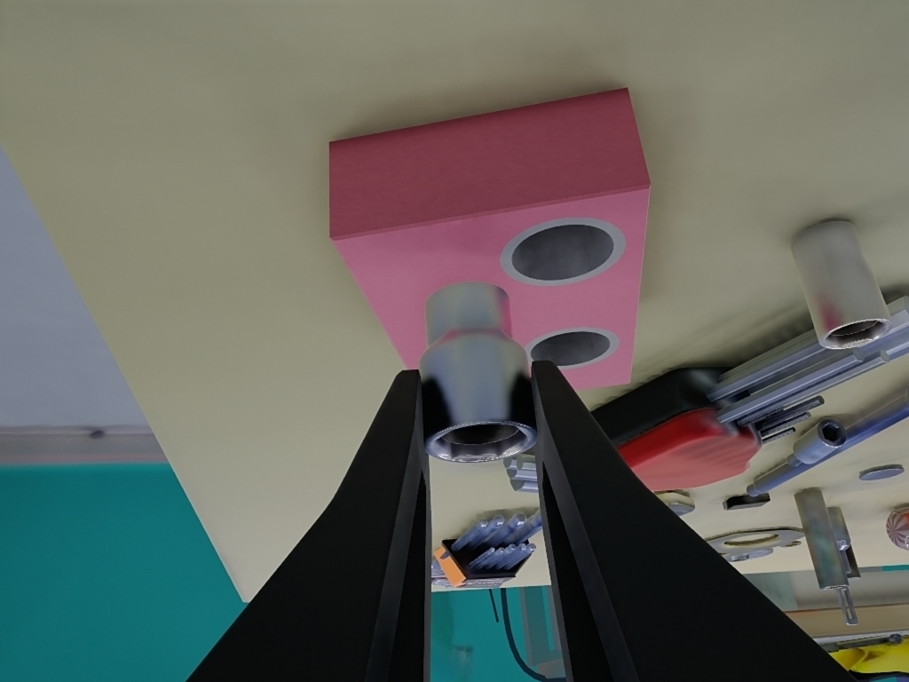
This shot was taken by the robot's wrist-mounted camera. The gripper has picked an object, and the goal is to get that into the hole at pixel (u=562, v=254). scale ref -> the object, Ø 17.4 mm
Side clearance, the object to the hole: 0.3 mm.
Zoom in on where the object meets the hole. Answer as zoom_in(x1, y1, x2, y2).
zoom_in(160, 60, 690, 590)
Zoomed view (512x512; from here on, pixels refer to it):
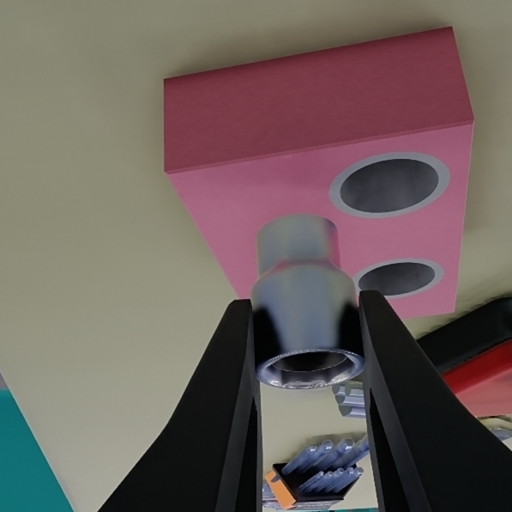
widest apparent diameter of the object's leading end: 83 px
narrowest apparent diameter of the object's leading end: 43 px
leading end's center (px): x=296, y=235
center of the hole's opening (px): x=389, y=187

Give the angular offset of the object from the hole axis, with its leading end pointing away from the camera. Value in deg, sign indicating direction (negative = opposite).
2

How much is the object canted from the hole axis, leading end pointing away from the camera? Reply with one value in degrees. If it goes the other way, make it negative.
2

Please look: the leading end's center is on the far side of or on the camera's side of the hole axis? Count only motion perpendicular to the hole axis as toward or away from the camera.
camera's side

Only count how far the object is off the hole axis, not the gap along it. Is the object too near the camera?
Yes
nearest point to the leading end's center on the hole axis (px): x=397, y=237
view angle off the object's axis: 59°

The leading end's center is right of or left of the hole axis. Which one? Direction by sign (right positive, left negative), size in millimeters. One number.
-17.3

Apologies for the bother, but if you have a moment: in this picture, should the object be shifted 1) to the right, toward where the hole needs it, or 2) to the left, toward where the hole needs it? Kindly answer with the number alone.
1
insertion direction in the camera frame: [-0.08, -0.90, 0.44]

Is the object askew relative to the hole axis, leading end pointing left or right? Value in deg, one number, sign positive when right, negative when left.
0

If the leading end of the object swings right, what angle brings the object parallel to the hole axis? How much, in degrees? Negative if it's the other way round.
0
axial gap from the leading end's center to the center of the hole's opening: 10.4 mm
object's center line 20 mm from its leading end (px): x=307, y=342
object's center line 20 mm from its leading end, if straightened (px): x=307, y=344
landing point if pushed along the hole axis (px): x=291, y=184
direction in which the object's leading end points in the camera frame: [-0.08, -0.88, 0.47]
